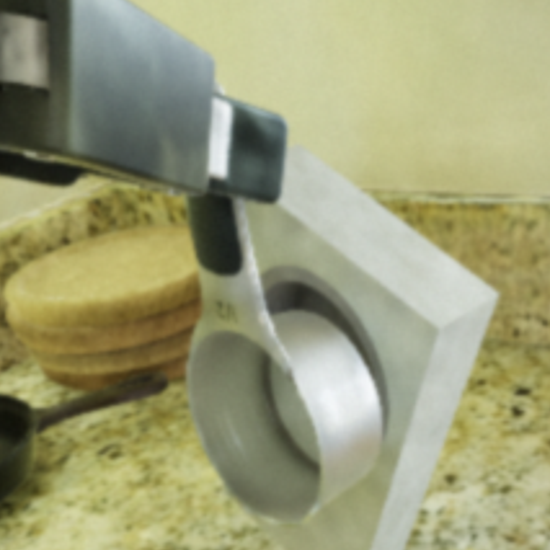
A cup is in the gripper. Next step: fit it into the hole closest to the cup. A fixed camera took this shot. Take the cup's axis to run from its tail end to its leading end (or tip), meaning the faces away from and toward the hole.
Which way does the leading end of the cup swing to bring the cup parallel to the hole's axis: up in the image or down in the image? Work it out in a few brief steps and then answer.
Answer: Leading end at x=320, y=400
30 mm back along its center line: x=260, y=428
If it were straight, that would be at x=261, y=435
The difference has a component of 6.5 px up in the image
At about 2.91 px/mm, that's 6.5 / 2.91 = 2.2 mm
Its tail end leans asin(2.2 / 30) = 4° that way, so its leading end points down in the image
So: Up
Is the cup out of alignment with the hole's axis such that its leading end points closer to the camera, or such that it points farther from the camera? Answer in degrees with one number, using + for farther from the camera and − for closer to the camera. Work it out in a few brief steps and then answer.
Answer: Leading end at x=320, y=400
30 mm back along its center line: x=260, y=428
If it were straight, that would be at x=261, y=435
The difference has a component of 2.4 px closer to the camera
At about 1.4 px/mm, that's 2.4 / 1.4 = 1.7 mm
Its tail end leans asin(1.7 / 30) = 3° that way, so its leading end points farther from the camera
So: 3
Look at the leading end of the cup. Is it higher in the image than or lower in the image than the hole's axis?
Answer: Lower
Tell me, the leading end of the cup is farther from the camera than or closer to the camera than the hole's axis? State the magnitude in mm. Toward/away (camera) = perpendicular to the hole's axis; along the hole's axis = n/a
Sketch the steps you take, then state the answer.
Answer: Leading end at x=320, y=400, hole at x=313, y=372
Gap along the axis ≈ 16.6 mm
Pushed straight in, it lands at x=350, y=382
Its miss has a component of 27.9 px closer to the camera
Scale that way ≈ 1.5 px/mm
Offset = 27.9 / 1.5 = 18.6 mm
So: 18.6 mm closer
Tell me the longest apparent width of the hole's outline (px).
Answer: 186
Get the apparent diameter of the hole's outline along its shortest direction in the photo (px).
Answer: 102
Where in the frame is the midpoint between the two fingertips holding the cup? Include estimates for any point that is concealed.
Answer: x=242, y=157
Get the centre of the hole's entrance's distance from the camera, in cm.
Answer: 32.8 cm
